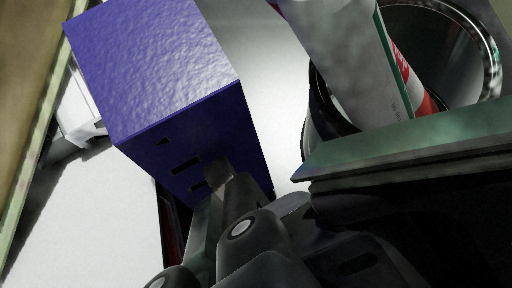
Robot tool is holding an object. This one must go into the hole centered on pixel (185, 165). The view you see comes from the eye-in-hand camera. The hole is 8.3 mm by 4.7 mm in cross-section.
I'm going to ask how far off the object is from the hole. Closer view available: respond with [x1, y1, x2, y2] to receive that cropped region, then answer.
[140, 80, 270, 210]
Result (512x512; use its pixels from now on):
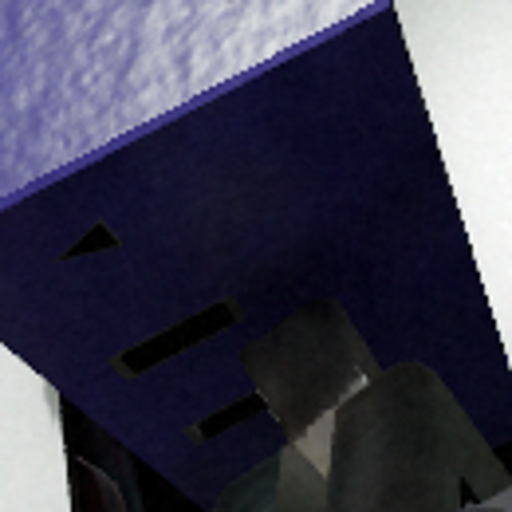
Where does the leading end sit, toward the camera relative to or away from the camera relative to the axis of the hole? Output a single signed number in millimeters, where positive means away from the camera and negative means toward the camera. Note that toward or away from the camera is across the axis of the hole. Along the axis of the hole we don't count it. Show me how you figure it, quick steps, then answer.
Leading end at (285, 324), hole at (178, 338)
Gap along the axis ≈ 3.2 mm
Pushed straight in, it lands at (266, 286)
Its miss has a component of 7.1 px toward the camera
Scale that way ≈ 5.29 px/mm
Offset = 7.1 / 5.29 = 1.3 mm
So: -1.3
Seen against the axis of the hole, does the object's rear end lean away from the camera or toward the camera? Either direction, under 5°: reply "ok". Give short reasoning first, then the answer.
Leading end at (285, 324)
10 mm back along its center line: (358, 443)
If it were straight, that would be at (347, 444)
The difference has a component of 6.0 px away from the camera
At about 4.18 px/mm, that's 6.0 / 4.18 = 1.4 mm
Its rear end leans asin(1.4 / 10) = 8° that way, so its leading end points toward the camera
So: Away
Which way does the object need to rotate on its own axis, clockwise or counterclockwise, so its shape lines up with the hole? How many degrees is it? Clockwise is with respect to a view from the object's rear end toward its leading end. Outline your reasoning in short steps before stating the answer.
Across its leading end, its midline runs from (245, 353) to (325, 294)
Matched to the hole, that would run from (240, 352) to (330, 296)
So it's rolled about 20° counterclockwise
So: 20° clockwise
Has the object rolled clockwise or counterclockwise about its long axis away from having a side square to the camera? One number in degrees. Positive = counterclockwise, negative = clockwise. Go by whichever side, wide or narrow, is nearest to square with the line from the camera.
21
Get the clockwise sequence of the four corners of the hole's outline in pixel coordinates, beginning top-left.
(117, 356), (222, 300), (237, 320), (136, 374)
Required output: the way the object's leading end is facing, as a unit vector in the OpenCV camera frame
[-0.53, -0.82, 0.20]
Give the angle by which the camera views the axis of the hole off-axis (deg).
68
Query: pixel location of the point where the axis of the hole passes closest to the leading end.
(197, 376)
